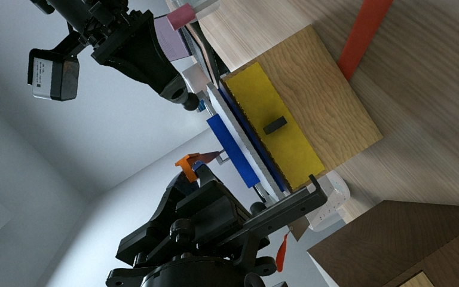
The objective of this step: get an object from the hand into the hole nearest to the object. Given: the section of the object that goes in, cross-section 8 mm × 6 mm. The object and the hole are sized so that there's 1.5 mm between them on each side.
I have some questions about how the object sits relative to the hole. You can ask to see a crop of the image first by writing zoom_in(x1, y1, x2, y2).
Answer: zoom_in(170, 110, 270, 210)
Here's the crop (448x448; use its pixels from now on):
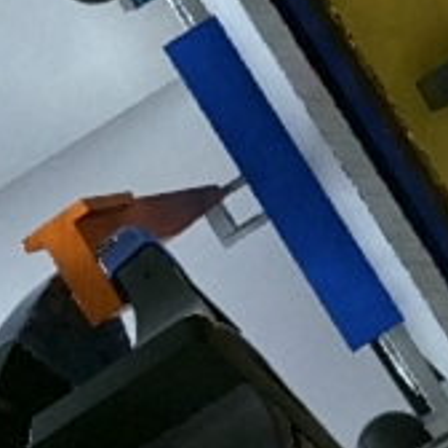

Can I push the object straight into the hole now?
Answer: No. Swing the object's tail end 15 degrees to the right and 3 degrees toward the top of the picture, pivoting on its leading end. Shift the object 0.0098 m to the right and 0.0019 m toward the bottom of the picture. Then slide it straight in.

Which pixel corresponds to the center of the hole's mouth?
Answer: [244, 204]

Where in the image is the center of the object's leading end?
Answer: [211, 197]

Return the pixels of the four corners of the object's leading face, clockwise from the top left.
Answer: [196, 197], [217, 183], [227, 198], [205, 212]

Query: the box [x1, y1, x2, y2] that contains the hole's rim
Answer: [219, 179, 269, 228]

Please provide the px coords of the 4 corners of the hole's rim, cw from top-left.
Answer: [219, 200], [252, 179], [269, 208], [237, 228]

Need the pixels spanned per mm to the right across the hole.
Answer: 3.4

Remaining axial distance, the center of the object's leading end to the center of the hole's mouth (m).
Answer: Hard to tell when looking along the axis: probably 0.0000 to 0.0070 m. A side view would settle it.

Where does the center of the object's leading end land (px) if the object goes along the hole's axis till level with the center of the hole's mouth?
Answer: [211, 197]

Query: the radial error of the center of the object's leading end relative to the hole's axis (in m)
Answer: 0.0100 m
